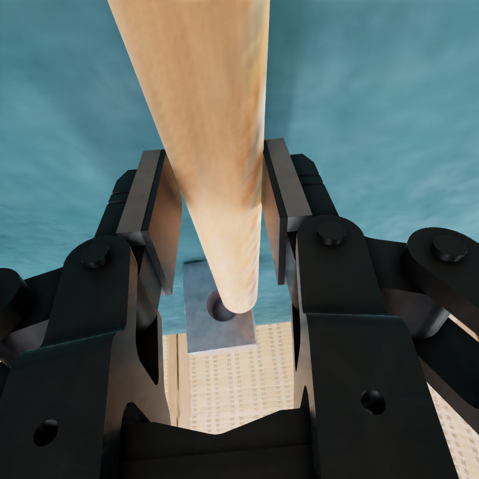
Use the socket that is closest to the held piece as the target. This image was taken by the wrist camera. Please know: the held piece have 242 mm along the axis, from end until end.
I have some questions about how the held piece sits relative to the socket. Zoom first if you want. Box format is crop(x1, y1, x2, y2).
crop(180, 240, 290, 350)
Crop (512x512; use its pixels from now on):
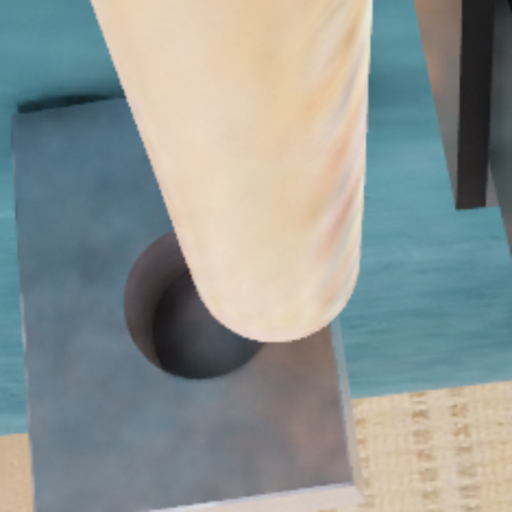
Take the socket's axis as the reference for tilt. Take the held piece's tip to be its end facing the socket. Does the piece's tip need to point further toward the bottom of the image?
No
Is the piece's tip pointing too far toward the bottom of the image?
Yes
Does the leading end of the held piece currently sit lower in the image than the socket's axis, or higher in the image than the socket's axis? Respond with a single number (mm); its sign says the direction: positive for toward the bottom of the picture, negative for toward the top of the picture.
0.5
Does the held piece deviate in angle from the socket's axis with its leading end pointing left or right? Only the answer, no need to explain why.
left
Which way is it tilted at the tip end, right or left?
left
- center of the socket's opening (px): [201, 298]
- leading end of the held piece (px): [276, 260]
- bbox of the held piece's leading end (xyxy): [193, 182, 358, 343]
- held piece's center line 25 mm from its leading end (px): [268, 215]
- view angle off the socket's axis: 14.4°
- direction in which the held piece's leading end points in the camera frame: [0.04, 0.41, 0.91]
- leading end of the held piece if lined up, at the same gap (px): [171, 259]
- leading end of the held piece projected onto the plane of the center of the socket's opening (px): [294, 299]
